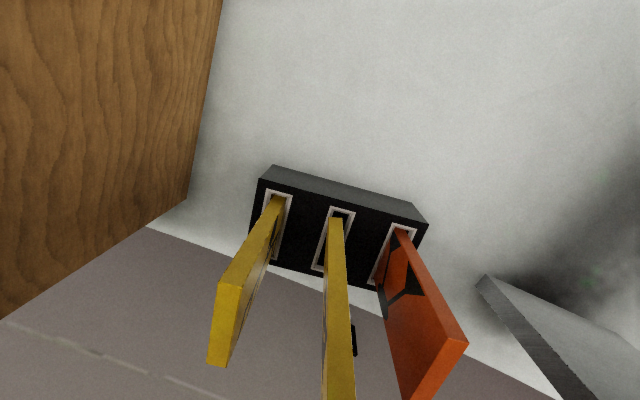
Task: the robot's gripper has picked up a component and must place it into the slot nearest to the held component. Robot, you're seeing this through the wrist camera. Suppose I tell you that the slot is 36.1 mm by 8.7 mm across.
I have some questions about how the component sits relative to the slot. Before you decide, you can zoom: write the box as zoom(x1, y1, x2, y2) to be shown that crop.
zoom(160, 100, 460, 400)
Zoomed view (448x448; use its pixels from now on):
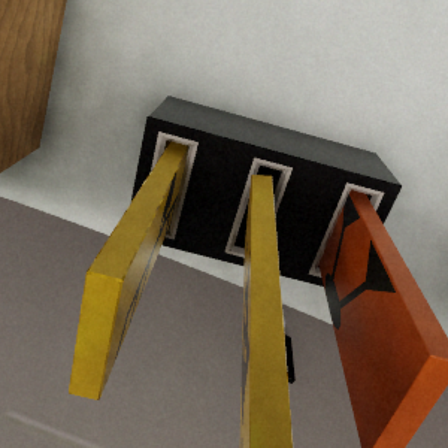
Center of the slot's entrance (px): [256, 212]
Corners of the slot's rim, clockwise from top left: [257, 163], [285, 171], [256, 256], [230, 250]
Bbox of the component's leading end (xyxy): [244, 174, 272, 249]
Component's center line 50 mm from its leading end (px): [259, 351]
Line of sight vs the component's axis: 40°
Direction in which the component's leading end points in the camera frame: [0.03, -0.51, 0.86]
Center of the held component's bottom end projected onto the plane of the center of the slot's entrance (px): [257, 207]
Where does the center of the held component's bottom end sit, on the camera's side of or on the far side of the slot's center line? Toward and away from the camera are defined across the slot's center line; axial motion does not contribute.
Camera's side
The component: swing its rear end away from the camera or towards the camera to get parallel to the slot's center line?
Towards
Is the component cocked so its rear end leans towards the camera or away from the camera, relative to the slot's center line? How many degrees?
Away, 10°
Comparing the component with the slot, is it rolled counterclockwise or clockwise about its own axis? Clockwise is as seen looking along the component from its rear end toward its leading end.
Counterclockwise
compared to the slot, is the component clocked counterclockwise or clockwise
counterclockwise
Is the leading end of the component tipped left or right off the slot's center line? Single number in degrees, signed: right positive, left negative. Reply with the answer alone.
-1
